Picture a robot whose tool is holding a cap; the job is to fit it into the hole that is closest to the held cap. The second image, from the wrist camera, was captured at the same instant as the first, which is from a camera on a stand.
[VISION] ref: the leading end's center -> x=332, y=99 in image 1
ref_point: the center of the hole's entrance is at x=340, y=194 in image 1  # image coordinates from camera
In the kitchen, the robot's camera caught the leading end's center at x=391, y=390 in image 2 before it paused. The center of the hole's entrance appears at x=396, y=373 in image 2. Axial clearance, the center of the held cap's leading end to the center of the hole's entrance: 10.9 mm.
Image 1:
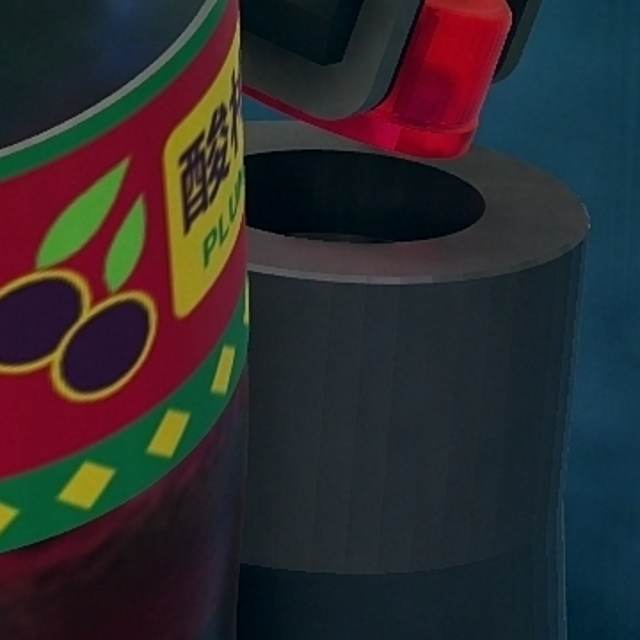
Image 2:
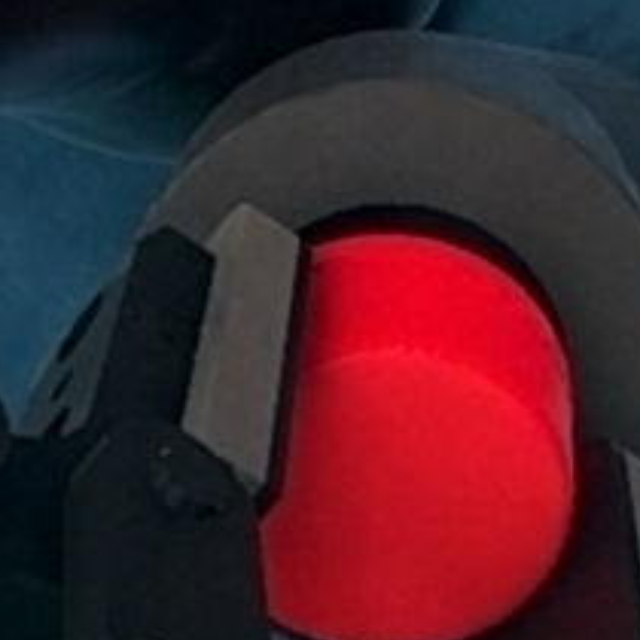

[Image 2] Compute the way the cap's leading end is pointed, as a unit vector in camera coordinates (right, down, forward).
[0.02, -0.31, 0.95]
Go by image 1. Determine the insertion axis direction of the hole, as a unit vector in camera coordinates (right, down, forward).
[-0.08, 0.94, 0.34]
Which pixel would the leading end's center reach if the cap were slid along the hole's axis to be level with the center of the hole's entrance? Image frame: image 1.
x=325, y=195
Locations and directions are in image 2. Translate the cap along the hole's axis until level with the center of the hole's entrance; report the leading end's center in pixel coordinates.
x=392, y=354
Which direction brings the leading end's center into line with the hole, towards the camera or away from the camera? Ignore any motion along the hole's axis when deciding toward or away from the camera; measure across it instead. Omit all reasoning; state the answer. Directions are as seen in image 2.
away
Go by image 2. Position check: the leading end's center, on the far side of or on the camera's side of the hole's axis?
camera's side
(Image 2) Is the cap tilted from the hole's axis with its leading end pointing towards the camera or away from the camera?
towards
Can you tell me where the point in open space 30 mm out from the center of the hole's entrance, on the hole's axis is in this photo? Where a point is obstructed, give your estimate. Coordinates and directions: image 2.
x=391, y=486
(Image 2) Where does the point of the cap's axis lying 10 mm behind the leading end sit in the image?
x=386, y=458
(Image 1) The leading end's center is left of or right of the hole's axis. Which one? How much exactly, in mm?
2 mm left
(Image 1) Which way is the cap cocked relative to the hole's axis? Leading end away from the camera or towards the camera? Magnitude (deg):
2.5 deg towards
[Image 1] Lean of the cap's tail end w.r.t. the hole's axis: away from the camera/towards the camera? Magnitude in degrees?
2.5 deg away
